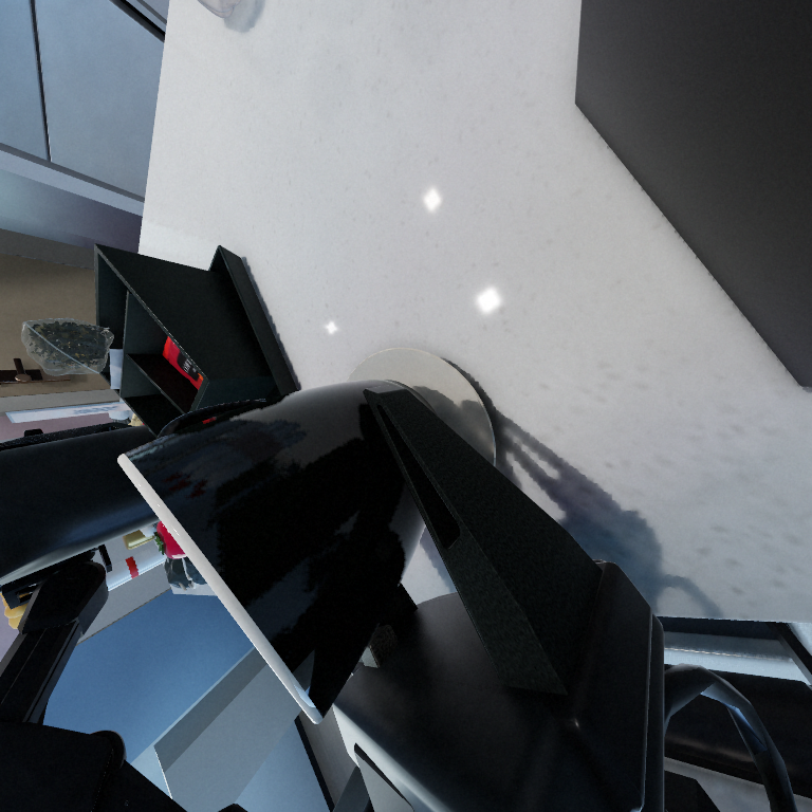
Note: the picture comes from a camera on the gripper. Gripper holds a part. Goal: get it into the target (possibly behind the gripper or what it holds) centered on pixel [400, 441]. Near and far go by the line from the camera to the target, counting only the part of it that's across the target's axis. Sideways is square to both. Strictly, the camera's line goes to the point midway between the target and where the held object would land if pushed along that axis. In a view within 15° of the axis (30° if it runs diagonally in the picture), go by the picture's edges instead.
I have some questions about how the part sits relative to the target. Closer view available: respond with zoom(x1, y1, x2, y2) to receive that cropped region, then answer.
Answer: zoom(180, 60, 680, 560)
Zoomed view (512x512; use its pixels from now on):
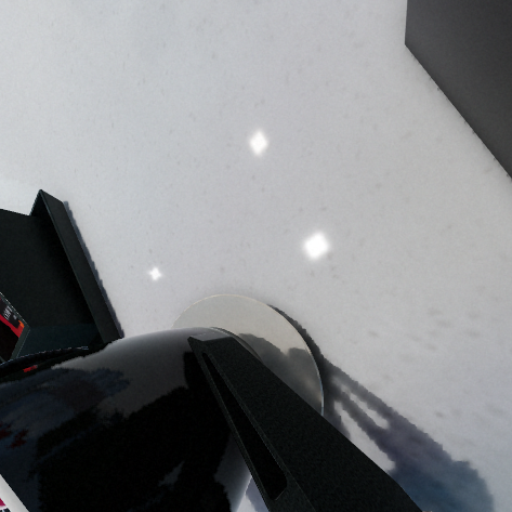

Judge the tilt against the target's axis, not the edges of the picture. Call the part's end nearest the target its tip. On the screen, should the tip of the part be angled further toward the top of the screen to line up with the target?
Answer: No

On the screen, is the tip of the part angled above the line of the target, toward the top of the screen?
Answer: Yes

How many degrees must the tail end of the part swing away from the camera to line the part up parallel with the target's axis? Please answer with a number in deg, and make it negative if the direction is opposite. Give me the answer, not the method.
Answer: -9

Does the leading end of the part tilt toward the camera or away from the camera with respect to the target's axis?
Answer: toward

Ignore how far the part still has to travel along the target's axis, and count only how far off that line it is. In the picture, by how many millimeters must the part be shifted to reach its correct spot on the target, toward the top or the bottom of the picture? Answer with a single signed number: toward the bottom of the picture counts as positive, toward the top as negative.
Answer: +6 mm

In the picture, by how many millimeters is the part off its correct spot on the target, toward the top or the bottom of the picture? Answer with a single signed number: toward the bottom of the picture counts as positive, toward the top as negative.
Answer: -6 mm

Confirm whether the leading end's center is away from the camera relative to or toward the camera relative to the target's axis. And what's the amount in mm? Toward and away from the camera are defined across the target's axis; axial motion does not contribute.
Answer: toward, 11 mm

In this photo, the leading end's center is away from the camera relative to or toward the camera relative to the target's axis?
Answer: toward

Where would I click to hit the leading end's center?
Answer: (220, 380)

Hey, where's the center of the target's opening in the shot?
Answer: (225, 390)

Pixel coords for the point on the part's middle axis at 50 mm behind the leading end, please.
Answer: (151, 439)

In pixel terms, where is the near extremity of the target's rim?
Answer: (303, 352)

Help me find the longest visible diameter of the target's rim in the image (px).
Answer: 182 px

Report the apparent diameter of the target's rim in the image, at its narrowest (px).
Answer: 144 px

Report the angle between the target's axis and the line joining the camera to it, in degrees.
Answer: 39 degrees

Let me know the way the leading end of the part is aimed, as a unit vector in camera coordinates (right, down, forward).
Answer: [0.54, -0.40, 0.74]

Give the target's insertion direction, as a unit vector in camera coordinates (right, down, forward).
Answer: [0.53, -0.18, 0.83]

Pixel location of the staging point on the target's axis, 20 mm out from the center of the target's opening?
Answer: (205, 401)

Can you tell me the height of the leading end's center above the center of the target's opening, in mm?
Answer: 13 mm

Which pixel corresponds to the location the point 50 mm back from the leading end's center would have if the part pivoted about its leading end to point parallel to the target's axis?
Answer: (148, 414)

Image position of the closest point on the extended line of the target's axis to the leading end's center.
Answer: (213, 397)

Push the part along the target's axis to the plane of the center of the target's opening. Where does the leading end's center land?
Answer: (232, 374)
